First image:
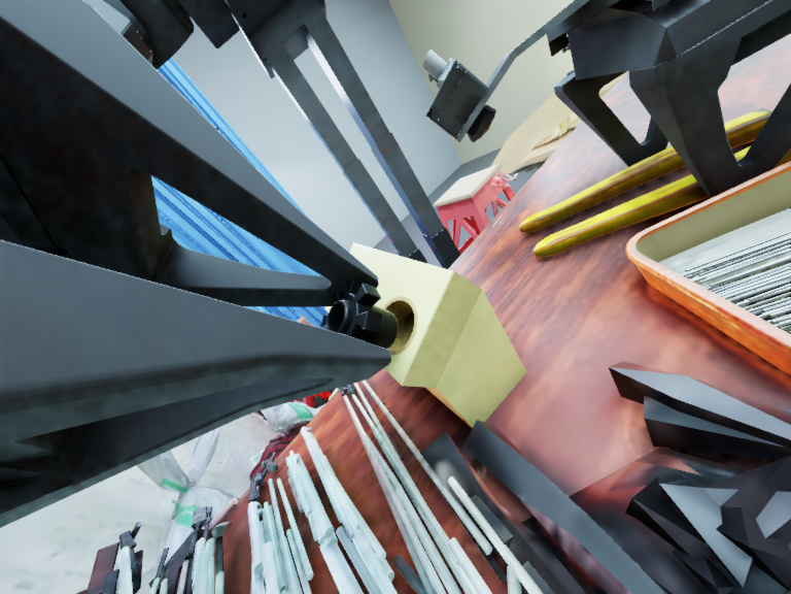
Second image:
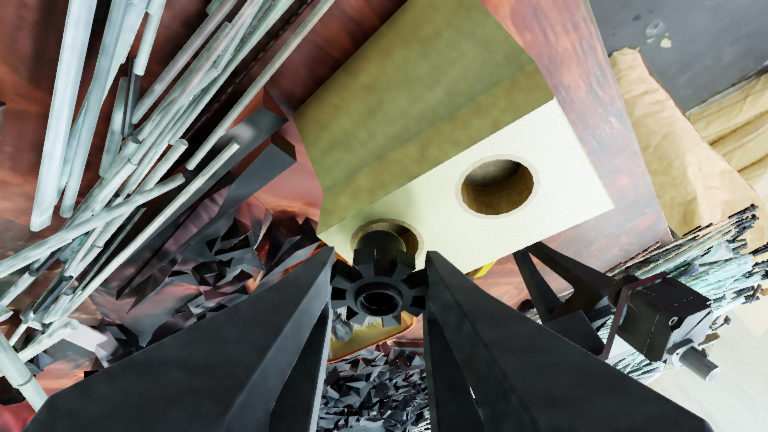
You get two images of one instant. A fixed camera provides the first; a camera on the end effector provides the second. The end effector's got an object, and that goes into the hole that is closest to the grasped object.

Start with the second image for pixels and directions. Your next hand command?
Shift the object 1.9 mm to the right and 2.4 mm further from the camera. Then slide it straight in.
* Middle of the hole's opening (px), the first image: (395, 324)
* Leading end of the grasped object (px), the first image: (386, 331)
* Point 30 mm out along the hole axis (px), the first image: (316, 301)
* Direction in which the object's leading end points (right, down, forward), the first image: [0.72, 0.28, 0.63]
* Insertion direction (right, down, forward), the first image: [0.71, 0.29, 0.64]
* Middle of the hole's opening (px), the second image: (387, 245)
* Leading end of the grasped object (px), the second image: (380, 245)
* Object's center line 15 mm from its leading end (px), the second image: (378, 288)
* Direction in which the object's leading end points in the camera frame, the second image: [0.02, -0.66, 0.75]
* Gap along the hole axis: 2.6 mm
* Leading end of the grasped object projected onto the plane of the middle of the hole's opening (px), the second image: (380, 239)
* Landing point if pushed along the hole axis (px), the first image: (391, 332)
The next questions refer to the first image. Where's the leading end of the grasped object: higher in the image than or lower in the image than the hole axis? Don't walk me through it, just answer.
Lower
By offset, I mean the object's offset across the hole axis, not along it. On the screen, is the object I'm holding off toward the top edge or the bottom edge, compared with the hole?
bottom
